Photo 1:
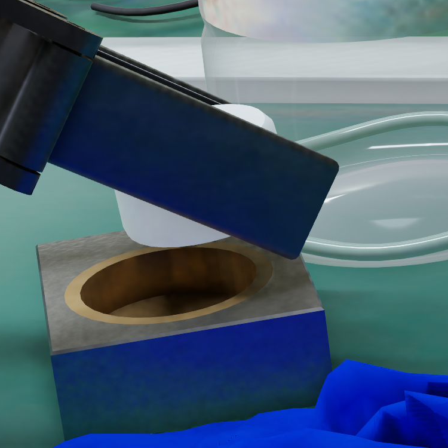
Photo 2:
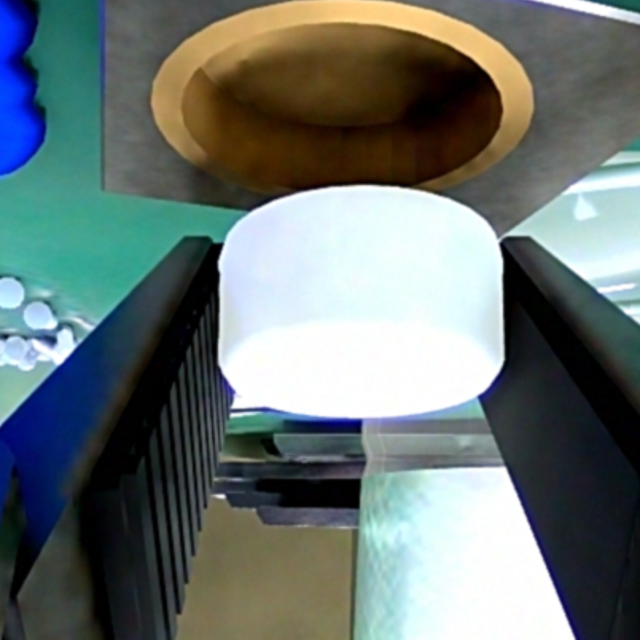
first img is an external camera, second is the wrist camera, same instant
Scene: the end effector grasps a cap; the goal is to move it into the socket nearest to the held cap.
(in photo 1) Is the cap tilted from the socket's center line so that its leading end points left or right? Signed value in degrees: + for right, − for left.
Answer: 6.2
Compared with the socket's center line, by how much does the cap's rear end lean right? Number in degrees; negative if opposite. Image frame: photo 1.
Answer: -6.2
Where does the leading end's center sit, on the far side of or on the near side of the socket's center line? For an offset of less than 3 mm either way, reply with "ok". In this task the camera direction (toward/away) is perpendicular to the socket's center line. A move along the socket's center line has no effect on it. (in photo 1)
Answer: far side
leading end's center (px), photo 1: (208, 210)
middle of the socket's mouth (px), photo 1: (168, 281)
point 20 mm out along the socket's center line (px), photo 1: (155, 191)
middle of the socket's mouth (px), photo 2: (340, 125)
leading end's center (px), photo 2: (358, 258)
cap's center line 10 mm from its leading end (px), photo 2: (359, 331)
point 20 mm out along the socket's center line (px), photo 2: (336, 291)
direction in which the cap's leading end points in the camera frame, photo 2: [0.01, -0.97, 0.26]
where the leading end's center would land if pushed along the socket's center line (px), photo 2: (360, 172)
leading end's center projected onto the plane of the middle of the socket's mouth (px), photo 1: (215, 262)
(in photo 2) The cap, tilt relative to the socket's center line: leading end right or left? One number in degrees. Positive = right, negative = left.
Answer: -1.3
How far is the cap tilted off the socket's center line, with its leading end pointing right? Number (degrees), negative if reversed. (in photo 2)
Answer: -1.3
